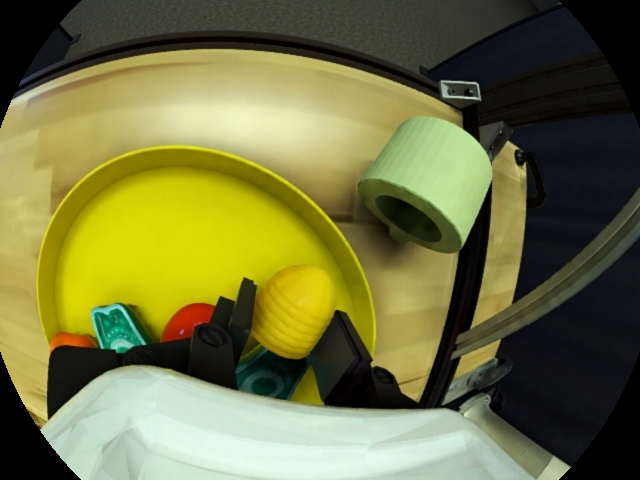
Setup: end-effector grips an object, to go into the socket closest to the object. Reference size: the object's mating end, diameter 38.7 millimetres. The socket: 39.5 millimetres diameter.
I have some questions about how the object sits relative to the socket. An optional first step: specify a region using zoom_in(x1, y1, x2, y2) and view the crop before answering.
zoom_in(130, 90, 480, 440)
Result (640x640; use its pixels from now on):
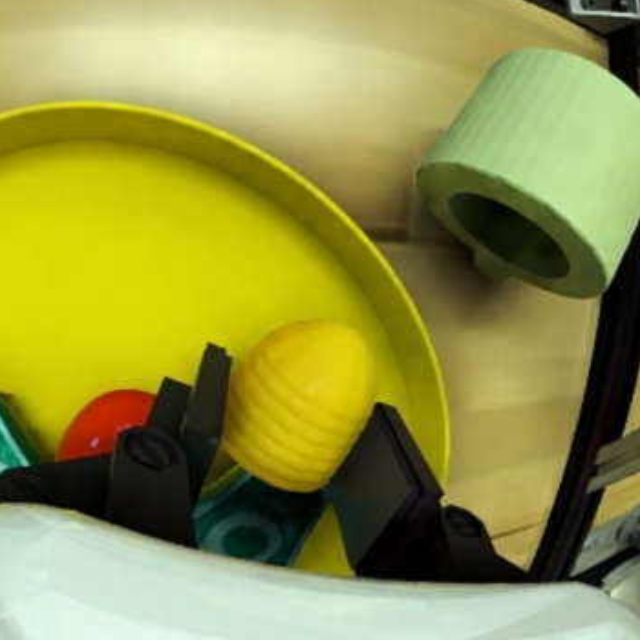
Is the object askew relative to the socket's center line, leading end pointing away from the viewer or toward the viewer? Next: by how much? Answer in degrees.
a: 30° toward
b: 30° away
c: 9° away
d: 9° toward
d
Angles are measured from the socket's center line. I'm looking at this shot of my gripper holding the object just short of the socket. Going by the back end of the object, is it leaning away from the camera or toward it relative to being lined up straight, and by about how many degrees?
Away from the camera, 9°
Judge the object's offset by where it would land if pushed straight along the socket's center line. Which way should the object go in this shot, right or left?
It should go right.
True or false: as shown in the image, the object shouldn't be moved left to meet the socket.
True
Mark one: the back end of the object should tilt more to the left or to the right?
right
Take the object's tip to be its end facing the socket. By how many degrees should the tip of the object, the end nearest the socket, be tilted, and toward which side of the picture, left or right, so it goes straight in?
2° to the left
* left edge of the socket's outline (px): [448, 199]
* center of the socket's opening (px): [507, 238]
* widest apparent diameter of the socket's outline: 141 px
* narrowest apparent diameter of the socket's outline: 48 px
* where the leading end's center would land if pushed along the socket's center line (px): [444, 193]
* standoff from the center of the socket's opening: 43.8 mm
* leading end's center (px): [354, 327]
